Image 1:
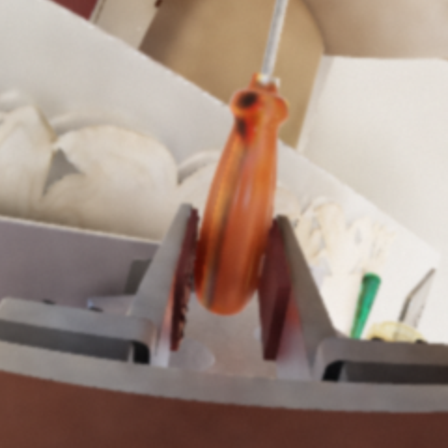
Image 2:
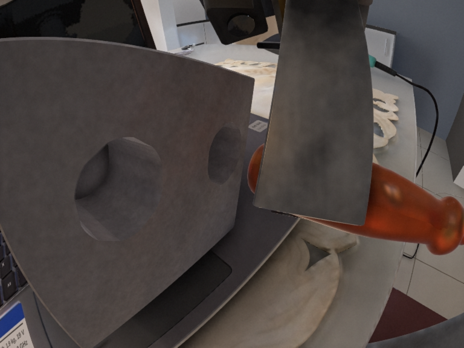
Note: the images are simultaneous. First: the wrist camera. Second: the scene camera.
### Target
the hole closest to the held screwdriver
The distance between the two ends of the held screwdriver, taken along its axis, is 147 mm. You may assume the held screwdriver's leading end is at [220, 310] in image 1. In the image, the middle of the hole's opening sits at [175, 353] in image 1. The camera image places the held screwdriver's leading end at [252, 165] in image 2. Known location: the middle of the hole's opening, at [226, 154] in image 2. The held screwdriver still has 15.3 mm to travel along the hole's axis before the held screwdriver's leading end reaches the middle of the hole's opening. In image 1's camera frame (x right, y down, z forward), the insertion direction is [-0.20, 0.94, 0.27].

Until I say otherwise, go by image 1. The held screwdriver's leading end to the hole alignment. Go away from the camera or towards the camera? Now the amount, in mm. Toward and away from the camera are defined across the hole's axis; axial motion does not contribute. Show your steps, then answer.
Image 1: leading end at [220, 310], hole at [175, 353]
Image 2: leading end at [252, 165], hole at [226, 154]
Let g be the gap along the axis, d the offset away from image 1's camera, and s the offset to the right in image 1
s ≈ 11.2 mm
In image 1 it looks 14.8 mm out along the axis: 0.86 g + 0.51 d - 0.02 s = 14.8
In image 2 it looks 1.1 mm across the axis (down is positive): 0.97 d - 0.23 s = 1.1
Solving: g = 15.2 mm, d = 3.8 mm
=> towards, 3.8 mm
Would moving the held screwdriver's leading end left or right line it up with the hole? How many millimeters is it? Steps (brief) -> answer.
Leading end at [220, 310], hole at [175, 353]
Gap along the axis ≈ 15.3 mm
Pushed straight in, it lands at [212, 353]
Its miss has a component of 35.8 px right
Scale that way ≈ 3.2 px/mm
Offset = 35.8 / 3.2 = 11.2 mm
=> left, 11.2 mm
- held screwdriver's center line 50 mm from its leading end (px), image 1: [251, 146]
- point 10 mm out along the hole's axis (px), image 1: [179, 325]
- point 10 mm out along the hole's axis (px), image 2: [250, 160]
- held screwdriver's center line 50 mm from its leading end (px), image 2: [416, 216]
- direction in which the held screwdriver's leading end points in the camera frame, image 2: [-0.87, -0.28, 0.41]
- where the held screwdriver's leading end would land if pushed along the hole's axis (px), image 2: [209, 153]
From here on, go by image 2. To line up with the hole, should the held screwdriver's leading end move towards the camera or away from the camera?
away
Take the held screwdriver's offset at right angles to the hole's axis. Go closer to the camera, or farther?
Farther.
